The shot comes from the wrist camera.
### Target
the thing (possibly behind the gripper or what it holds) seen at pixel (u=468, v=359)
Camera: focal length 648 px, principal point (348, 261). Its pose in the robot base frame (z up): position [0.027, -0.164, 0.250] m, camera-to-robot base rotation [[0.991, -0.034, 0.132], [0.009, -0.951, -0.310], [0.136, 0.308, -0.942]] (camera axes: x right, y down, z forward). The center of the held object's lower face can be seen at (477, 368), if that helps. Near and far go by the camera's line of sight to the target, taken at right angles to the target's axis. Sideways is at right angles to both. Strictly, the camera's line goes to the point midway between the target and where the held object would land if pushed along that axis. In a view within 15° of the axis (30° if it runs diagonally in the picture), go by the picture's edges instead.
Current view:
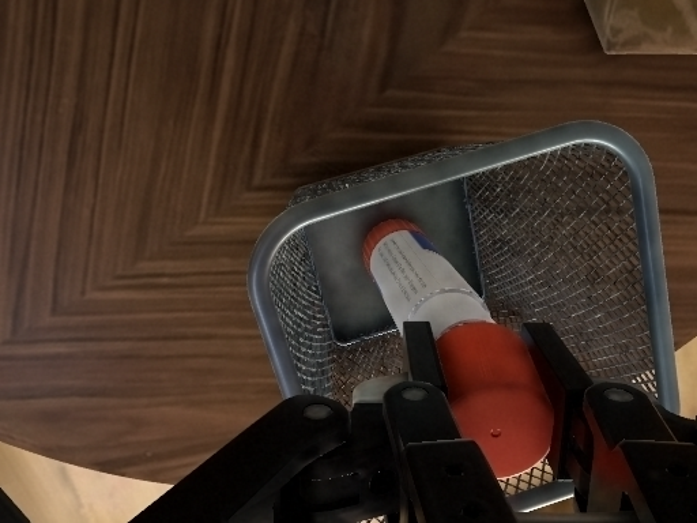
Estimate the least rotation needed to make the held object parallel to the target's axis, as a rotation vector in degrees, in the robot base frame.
[-5, 9, 0]

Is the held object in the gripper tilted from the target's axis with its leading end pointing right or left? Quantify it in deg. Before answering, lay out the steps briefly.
Leading end at (477, 368)
20 mm back along its center line: (491, 416)
If it were straight, that would be at (506, 409)
The difference has a component of 16.4 px left
At about 4.49 px/mm, that's 16.4 / 4.49 = 3.7 mm
Its back end leans asin(3.7 / 20) = 11° that way, so its leading end points right
=> 11° right

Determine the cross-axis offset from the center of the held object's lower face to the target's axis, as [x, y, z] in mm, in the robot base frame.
[0.5, -1.5, 0.0]

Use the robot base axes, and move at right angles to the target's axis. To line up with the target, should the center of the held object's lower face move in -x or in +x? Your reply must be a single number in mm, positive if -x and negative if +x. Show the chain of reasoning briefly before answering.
Move right ≈ -0.5 mm, along [0.82, 0.57, 0.00]
Move away from the camera ≈ 1.5 mm, along [0.57, -0.82, 0.00]
x: -0.5 × 0.82 + 1.5 × 0.57 = 0.4 mm
=> -0.4

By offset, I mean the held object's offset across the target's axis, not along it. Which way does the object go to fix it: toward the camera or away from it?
Away from the camera, 1.5 mm.

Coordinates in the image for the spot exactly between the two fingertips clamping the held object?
(473, 357)

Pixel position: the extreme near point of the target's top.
(446, 327)

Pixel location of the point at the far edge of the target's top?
(490, 389)

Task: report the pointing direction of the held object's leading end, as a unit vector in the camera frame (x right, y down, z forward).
[0.02, -0.39, 0.92]

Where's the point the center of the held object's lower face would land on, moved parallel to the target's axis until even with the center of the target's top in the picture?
(467, 354)

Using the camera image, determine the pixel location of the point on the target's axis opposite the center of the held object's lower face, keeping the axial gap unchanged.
(478, 373)
